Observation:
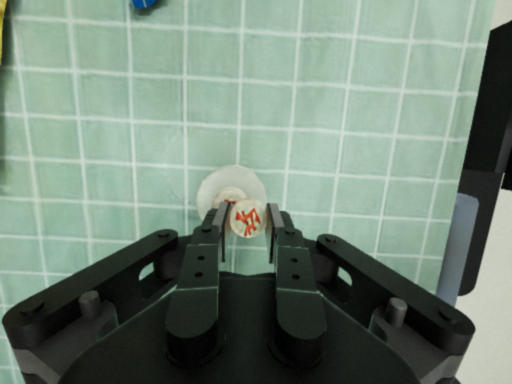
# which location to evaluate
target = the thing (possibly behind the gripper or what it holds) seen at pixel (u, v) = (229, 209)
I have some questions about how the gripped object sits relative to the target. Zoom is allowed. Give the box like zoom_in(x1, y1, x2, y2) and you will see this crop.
zoom_in(180, 170, 310, 300)
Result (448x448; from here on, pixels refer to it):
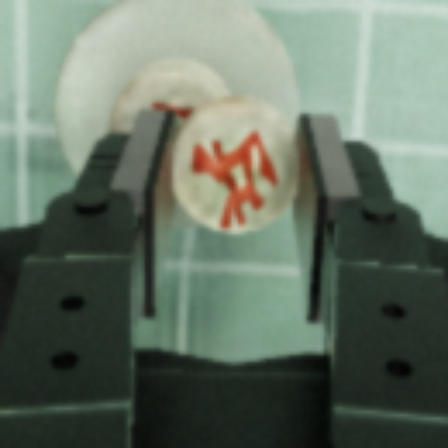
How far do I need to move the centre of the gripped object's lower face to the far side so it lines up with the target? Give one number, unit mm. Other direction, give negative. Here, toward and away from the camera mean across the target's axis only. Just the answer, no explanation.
-0.6
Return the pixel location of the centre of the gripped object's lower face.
(235, 156)
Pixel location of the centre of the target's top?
(170, 134)
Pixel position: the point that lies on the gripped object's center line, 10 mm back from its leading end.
(235, 170)
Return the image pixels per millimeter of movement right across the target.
5.0
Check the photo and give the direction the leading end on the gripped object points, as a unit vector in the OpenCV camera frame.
[-0.03, -0.16, 0.99]
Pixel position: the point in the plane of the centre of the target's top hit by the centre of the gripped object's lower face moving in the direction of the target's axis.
(236, 152)
